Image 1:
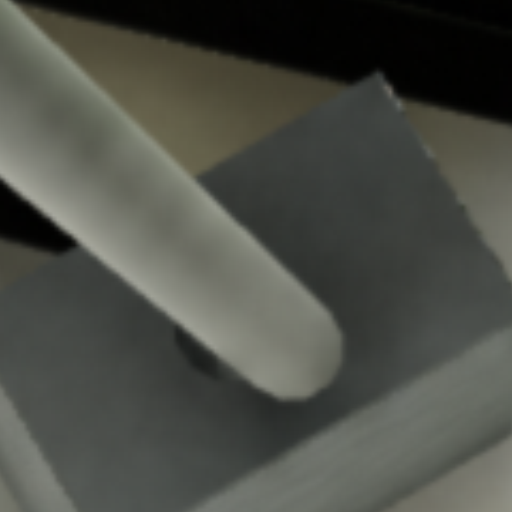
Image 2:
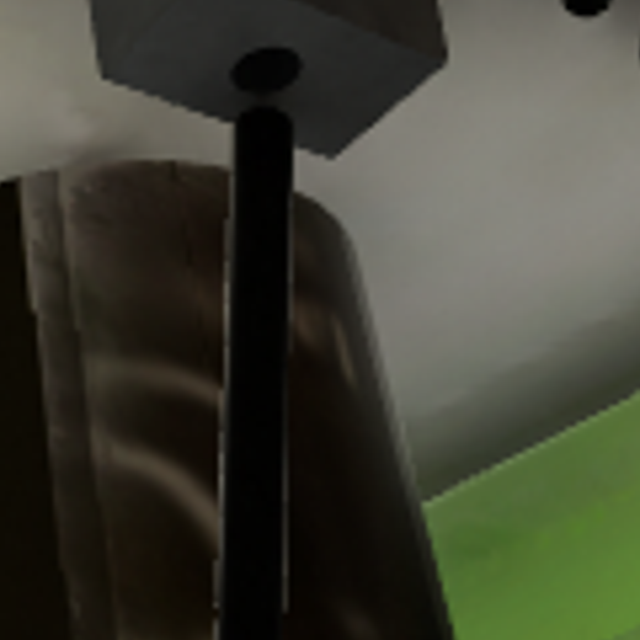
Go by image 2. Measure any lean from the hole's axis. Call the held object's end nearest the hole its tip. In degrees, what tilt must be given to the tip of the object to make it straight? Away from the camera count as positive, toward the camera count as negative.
-5°

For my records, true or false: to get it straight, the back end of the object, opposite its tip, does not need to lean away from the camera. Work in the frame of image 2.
False

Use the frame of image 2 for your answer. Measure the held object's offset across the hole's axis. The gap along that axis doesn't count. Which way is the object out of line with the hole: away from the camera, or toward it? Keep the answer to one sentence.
It is out of line away from the camera.

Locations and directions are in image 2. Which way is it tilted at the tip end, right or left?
right

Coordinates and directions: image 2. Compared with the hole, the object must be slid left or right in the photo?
Right

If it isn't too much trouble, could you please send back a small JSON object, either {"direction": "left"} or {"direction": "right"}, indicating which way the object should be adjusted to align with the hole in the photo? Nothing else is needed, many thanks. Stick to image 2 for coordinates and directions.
{"direction": "right"}
